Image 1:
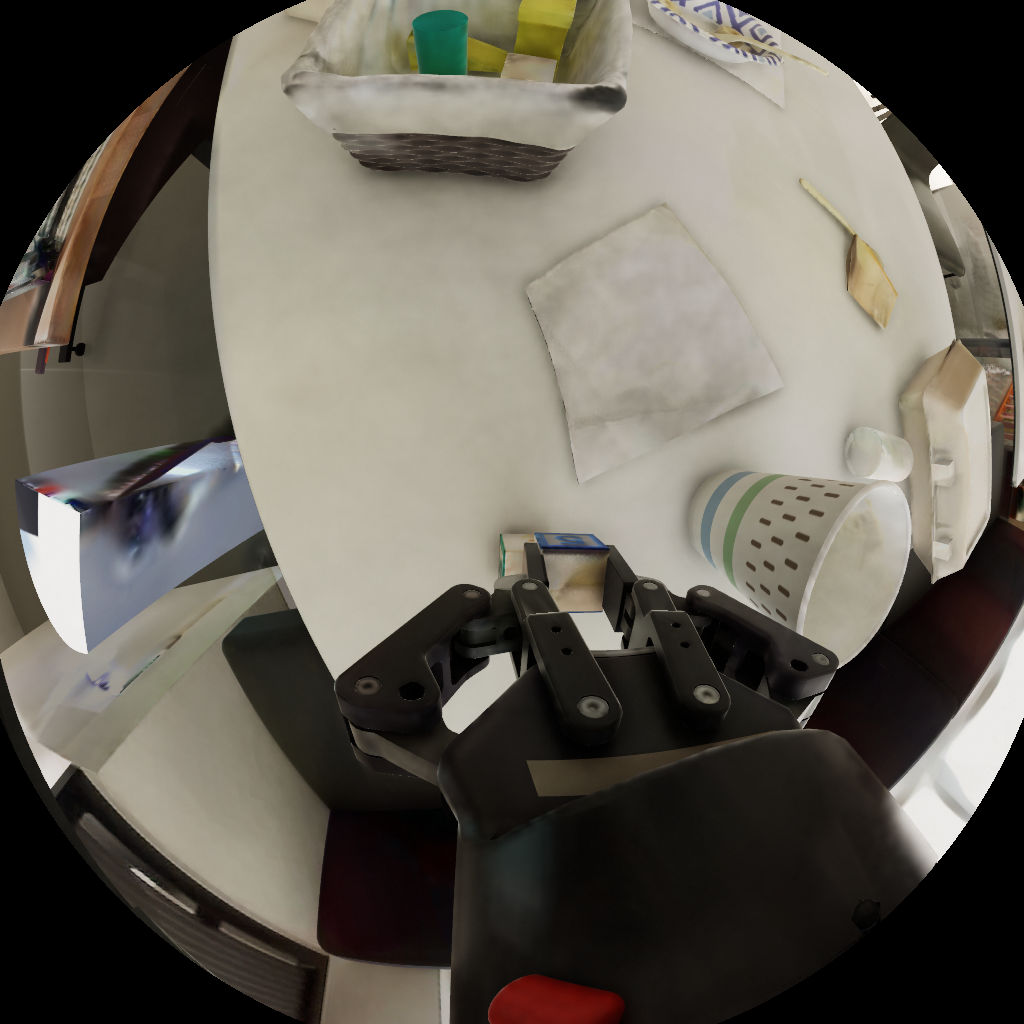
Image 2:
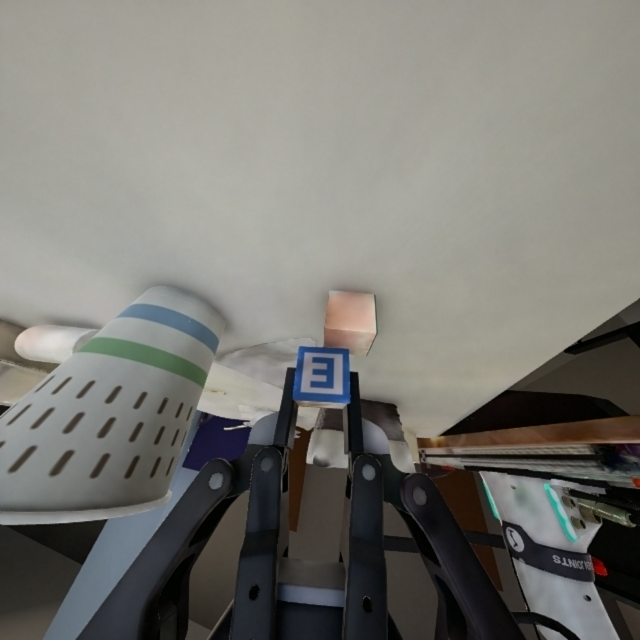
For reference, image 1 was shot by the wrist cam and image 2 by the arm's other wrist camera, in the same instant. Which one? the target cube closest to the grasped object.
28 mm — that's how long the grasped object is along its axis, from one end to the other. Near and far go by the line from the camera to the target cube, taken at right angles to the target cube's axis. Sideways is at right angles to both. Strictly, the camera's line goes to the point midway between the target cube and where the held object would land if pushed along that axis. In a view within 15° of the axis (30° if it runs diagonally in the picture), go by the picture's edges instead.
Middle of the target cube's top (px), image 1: (531, 578)
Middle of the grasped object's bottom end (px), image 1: (562, 562)
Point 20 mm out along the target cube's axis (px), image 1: (537, 597)
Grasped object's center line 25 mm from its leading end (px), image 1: (571, 578)
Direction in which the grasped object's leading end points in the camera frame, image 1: [-0.04, -0.15, 0.99]
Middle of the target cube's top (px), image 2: (347, 343)
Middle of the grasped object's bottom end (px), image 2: (323, 355)
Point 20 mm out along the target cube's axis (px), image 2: (346, 377)
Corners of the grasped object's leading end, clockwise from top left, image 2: (298, 345), (349, 348), (344, 363), (302, 361)
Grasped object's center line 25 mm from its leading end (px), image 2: (321, 398)
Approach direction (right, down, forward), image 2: [0.12, -0.81, 0.58]
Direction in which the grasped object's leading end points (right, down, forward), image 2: [0.06, -0.86, 0.50]
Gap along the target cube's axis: 4.3 mm
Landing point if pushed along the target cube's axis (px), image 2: (324, 349)
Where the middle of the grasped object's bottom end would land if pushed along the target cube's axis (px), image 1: (560, 558)
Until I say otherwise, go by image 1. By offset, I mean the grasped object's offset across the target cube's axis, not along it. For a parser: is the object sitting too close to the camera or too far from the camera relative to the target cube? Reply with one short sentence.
It is too close to the camera.
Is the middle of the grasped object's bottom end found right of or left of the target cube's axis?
Right
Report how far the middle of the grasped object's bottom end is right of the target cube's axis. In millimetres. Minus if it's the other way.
16.8
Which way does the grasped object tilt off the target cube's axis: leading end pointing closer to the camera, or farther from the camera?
Farther
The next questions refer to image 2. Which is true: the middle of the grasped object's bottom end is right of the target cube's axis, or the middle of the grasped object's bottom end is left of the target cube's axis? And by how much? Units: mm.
Left, 13.8 mm
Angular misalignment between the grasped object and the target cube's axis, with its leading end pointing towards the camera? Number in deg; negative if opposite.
6
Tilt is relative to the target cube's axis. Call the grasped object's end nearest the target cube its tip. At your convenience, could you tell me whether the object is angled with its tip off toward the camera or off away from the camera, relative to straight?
Toward
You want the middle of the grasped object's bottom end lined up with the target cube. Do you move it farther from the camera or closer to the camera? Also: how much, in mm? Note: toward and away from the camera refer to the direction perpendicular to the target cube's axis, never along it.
Closer, 10.2 mm
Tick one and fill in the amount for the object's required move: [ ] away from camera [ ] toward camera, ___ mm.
Toward camera, 10.2 mm
